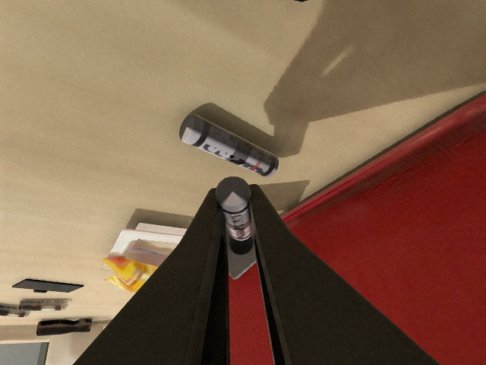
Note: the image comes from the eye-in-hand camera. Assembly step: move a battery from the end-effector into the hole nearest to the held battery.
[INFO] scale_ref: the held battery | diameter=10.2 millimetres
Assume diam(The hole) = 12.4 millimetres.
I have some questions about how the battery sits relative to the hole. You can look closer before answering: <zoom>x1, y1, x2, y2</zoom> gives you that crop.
<zoom>200, 190, 300, 290</zoom>
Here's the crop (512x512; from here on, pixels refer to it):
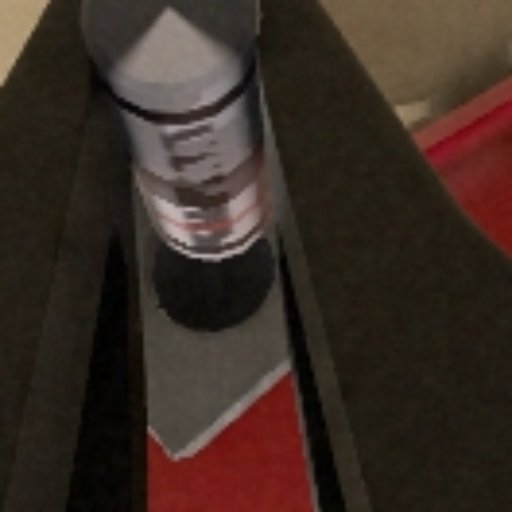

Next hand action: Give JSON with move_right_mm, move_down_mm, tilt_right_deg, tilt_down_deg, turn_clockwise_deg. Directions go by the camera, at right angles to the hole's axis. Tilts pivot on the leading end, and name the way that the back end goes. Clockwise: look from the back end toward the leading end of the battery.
{"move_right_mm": -1.4, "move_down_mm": 2.9, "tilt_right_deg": 0, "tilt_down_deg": 7, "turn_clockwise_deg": 0}

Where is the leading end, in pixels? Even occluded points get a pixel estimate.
(212, 200)

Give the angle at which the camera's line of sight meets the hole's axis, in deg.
6°

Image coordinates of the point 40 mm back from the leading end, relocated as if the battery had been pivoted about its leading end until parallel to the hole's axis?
(176, 110)

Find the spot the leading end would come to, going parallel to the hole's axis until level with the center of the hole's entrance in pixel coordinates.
(224, 231)
